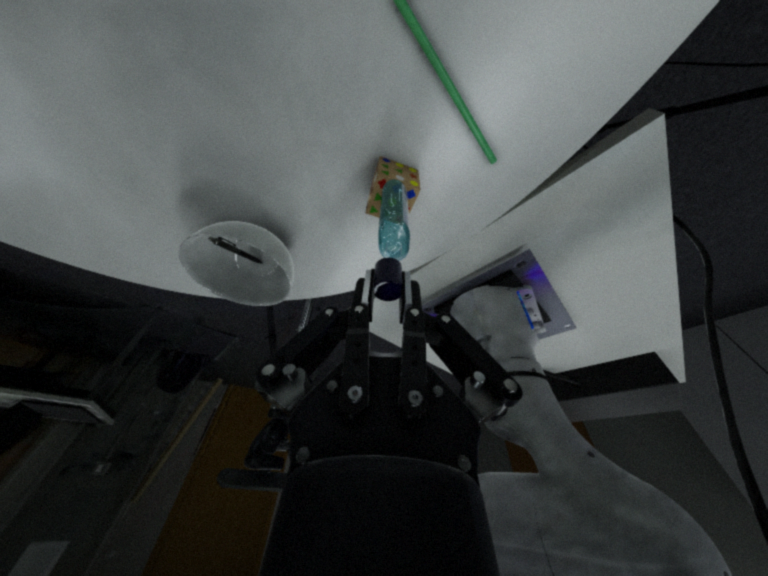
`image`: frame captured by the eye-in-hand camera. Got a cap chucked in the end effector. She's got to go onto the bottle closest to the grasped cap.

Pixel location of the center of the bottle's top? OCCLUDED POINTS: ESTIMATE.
[393, 244]

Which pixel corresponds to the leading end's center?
[388, 267]

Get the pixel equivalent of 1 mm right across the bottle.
1.0

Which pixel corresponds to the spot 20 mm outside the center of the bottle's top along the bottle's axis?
[393, 259]

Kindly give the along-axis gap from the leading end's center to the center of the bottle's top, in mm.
39 mm

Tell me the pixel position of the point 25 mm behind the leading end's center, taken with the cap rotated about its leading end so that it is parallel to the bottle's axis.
[387, 291]

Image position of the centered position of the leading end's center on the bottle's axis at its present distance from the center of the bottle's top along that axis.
[393, 274]

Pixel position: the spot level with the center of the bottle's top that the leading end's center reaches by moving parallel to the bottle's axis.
[389, 238]

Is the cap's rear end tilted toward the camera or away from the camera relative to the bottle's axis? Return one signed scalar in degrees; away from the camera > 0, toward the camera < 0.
-2

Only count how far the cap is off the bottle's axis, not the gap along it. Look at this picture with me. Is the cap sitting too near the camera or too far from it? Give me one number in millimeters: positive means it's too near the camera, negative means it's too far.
+8 mm
